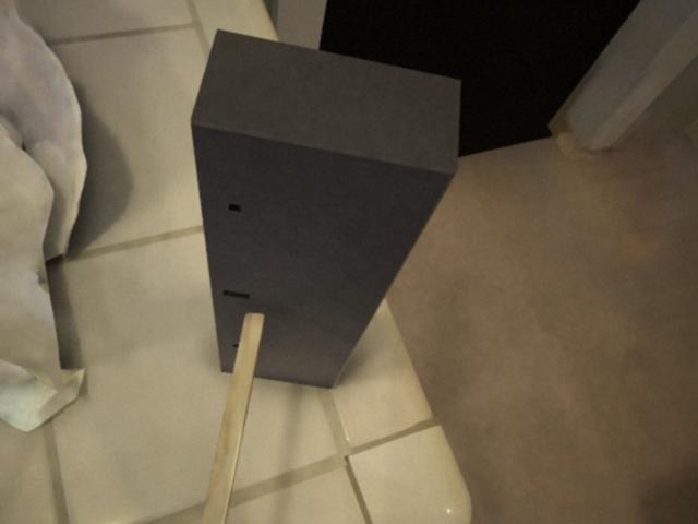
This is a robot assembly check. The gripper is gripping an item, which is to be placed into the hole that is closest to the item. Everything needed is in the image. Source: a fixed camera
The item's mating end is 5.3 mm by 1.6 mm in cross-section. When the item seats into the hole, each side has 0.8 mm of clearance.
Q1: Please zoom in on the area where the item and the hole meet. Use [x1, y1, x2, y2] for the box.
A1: [150, 250, 320, 420]
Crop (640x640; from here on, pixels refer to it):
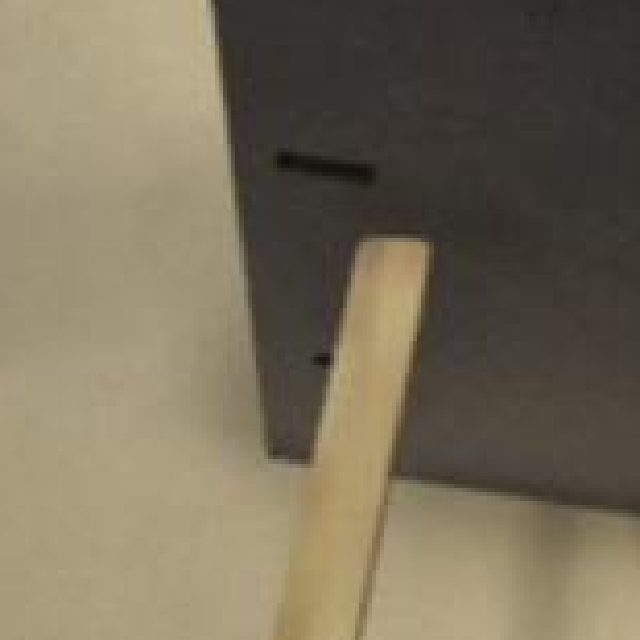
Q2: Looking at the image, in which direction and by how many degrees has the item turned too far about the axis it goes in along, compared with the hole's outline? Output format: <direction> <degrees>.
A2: counterclockwise 13
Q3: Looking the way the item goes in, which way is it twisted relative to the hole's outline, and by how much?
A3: Counterclockwise, 13°
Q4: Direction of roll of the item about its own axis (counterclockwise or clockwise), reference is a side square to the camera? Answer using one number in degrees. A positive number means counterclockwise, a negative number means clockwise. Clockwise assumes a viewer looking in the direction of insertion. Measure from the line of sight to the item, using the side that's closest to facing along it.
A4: 16
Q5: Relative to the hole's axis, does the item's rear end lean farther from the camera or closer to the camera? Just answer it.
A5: closer
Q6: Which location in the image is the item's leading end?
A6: (398, 242)
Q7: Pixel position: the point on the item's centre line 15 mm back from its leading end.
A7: (355, 451)
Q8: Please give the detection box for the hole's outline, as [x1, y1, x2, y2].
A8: [274, 152, 377, 183]
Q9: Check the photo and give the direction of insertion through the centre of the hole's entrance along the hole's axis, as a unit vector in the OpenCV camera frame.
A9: [0.11, -0.89, 0.44]
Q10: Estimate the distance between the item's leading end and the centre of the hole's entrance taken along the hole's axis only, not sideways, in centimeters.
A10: 0.38
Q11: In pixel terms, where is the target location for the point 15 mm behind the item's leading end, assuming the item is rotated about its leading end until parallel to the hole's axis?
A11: (355, 456)
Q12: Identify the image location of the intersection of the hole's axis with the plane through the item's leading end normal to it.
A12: (314, 220)
